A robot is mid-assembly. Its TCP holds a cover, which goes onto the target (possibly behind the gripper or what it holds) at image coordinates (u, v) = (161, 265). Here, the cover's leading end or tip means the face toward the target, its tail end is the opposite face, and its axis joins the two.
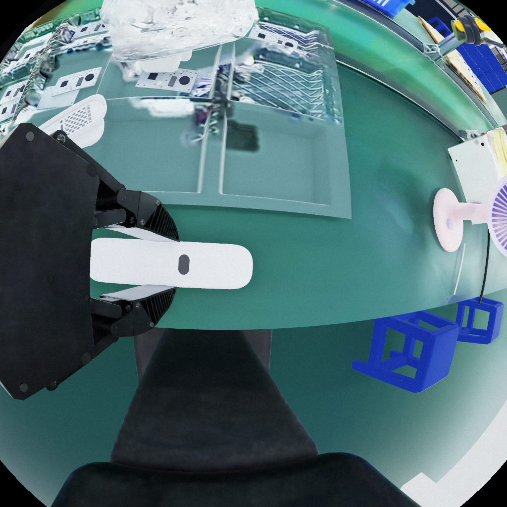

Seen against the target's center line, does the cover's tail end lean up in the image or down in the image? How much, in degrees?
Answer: 1° up
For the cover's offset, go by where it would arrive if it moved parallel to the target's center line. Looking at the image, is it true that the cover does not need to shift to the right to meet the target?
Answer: Yes
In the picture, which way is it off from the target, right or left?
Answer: right
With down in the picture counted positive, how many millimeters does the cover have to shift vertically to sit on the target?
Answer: 2 mm
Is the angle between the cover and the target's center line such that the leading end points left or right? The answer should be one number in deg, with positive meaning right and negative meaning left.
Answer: 1
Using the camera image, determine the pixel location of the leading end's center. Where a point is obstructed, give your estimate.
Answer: [163, 263]
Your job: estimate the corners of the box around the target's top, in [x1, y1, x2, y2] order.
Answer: [85, 241, 247, 288]
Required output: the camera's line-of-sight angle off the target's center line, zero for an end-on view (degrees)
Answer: 10
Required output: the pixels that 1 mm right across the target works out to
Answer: 1.1
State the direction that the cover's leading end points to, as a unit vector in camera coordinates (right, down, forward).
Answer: [-0.21, 0.03, 0.98]
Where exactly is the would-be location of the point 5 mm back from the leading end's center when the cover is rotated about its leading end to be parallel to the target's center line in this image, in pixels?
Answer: [163, 263]
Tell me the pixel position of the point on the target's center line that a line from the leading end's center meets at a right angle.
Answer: [161, 265]
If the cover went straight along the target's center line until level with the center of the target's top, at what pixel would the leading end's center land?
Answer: [164, 263]
